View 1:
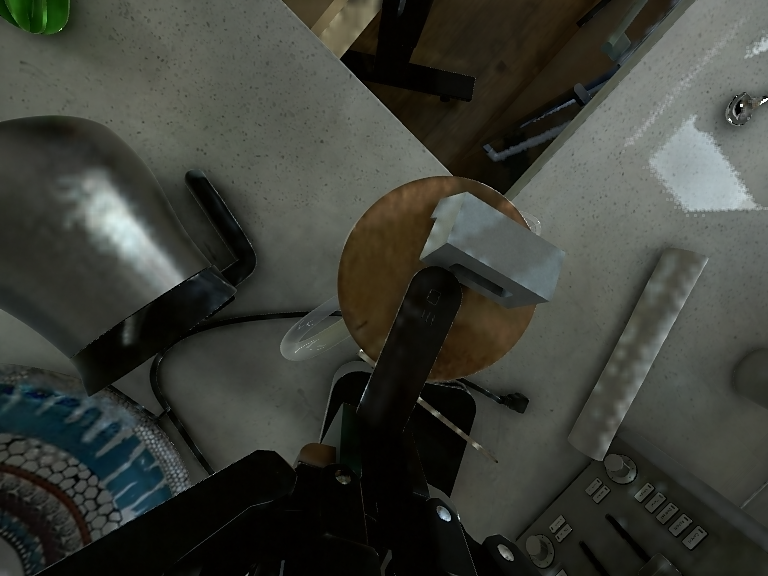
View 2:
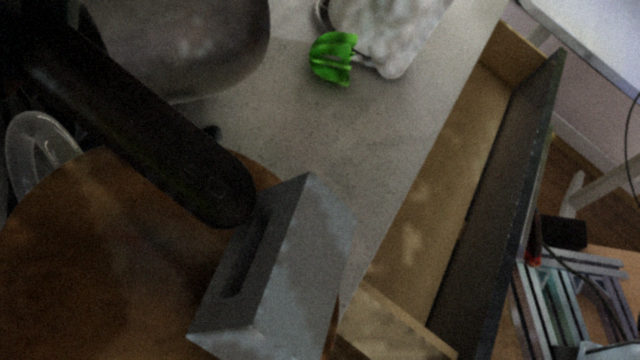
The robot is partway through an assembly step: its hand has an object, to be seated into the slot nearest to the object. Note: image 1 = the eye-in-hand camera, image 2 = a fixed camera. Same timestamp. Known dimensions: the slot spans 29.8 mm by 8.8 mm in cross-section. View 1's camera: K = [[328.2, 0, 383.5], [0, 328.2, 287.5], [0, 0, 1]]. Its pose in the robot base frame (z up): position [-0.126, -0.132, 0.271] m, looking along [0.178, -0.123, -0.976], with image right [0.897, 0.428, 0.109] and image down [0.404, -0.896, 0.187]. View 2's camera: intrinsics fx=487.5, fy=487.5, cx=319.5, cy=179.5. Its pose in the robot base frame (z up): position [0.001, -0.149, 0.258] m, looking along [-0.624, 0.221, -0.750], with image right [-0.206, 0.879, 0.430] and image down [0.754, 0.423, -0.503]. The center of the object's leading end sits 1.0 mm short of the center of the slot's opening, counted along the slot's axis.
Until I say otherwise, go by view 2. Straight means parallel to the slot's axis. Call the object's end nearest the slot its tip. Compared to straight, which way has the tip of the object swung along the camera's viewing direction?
Toward the camera
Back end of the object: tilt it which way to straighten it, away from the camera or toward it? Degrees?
Toward the camera, 3°
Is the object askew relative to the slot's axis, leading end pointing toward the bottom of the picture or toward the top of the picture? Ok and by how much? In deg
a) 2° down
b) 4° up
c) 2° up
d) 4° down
c
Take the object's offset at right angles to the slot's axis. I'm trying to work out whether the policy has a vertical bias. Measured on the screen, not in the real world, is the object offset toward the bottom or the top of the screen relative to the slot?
Top
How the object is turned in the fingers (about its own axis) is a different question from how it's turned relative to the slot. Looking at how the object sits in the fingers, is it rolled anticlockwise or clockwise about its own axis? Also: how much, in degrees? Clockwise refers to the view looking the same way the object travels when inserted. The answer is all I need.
clockwise, 1°
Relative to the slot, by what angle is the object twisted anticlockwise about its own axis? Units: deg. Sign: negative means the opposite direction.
0
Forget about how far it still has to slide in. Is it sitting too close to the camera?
No
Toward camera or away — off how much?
12.8 mm away from the camera.
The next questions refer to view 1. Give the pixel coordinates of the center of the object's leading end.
(446, 270)
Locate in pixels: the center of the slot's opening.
(481, 281)
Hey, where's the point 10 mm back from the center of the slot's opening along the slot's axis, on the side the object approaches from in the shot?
(473, 301)
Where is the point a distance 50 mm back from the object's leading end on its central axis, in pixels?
(398, 376)
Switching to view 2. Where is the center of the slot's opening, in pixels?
(247, 251)
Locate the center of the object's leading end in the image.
(251, 213)
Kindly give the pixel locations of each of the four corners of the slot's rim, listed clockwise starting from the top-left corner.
(255, 213), (275, 206), (238, 296), (217, 300)
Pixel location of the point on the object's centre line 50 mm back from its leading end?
(112, 101)
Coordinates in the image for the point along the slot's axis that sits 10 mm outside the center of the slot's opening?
(222, 230)
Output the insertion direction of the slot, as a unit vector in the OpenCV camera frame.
[0.62, 0.63, 0.47]
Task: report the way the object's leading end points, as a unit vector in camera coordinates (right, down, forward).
[0.67, 0.62, 0.42]
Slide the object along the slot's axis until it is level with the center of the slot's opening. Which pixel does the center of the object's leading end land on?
(253, 215)
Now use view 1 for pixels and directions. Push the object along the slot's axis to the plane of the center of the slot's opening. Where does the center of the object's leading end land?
(446, 268)
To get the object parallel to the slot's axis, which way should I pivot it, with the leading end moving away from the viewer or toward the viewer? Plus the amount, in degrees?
away, 3°
